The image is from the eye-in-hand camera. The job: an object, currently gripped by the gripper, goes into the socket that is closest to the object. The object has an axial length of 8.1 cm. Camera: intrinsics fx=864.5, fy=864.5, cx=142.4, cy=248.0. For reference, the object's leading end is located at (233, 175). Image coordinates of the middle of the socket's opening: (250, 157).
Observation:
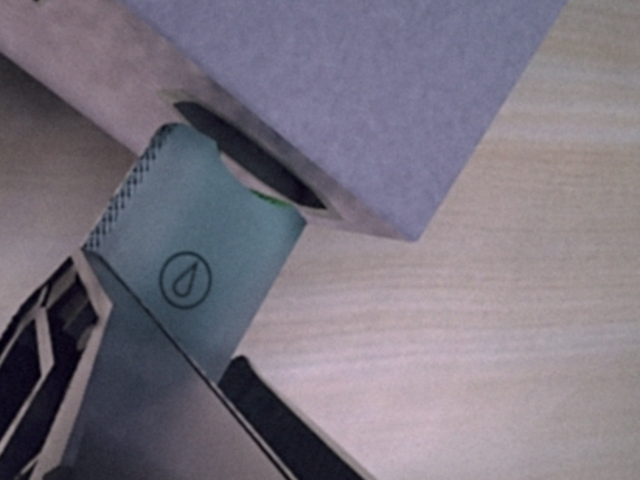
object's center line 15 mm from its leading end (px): (177, 267)
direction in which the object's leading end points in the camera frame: [0.52, -0.84, 0.18]
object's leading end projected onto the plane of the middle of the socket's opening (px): (248, 152)
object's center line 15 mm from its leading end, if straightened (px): (173, 266)

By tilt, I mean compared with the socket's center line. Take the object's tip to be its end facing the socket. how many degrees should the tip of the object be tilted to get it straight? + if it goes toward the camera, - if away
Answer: +5°

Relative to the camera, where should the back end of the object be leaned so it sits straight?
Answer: Away from the camera

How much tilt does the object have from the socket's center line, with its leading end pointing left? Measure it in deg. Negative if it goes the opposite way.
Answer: +2

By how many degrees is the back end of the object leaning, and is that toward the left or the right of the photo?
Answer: 2°, toward the right.

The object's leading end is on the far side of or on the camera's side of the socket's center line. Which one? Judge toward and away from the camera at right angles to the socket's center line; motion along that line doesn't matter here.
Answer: camera's side
